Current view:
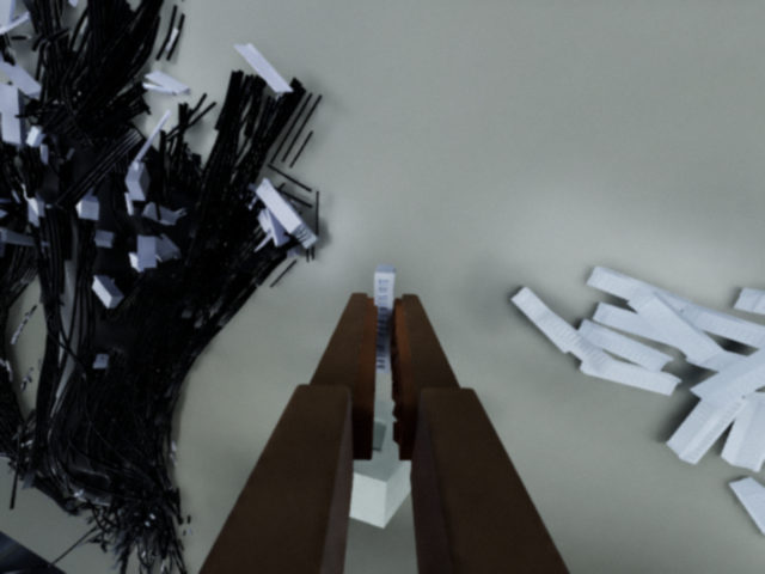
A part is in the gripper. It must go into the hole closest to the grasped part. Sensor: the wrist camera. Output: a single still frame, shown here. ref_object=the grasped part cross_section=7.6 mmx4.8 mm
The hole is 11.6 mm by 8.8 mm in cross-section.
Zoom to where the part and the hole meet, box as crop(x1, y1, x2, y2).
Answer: crop(270, 240, 500, 470)
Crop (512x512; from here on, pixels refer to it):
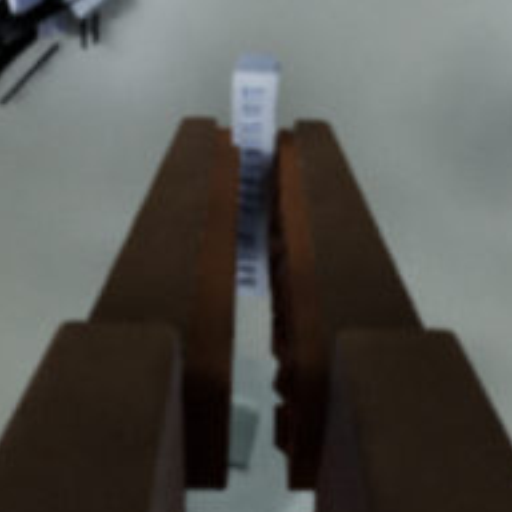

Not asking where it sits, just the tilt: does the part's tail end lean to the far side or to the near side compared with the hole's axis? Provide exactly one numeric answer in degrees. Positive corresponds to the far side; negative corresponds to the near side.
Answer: 1

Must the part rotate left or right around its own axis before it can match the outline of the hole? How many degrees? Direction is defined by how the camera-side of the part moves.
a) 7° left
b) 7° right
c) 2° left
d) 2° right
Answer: a

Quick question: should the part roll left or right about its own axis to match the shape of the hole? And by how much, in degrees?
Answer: Left, 7°

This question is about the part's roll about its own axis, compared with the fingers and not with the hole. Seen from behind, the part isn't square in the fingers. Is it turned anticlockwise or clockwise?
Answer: clockwise

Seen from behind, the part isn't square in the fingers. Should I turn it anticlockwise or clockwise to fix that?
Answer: anticlockwise

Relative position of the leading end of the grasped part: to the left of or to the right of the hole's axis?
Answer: Right

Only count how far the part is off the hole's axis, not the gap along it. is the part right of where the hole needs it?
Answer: yes

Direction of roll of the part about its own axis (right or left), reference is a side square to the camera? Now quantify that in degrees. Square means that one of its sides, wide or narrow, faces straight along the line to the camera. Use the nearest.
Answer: Left, 5°

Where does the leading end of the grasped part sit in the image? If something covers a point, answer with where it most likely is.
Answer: (250, 277)

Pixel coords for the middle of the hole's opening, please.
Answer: (229, 428)

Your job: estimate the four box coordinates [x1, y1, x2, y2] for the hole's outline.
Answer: [192, 390, 263, 471]

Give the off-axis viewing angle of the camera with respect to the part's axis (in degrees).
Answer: 48°

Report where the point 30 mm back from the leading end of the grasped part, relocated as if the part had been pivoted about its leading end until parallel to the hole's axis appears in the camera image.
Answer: (257, 72)

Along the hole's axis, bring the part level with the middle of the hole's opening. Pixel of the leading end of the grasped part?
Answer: (245, 431)
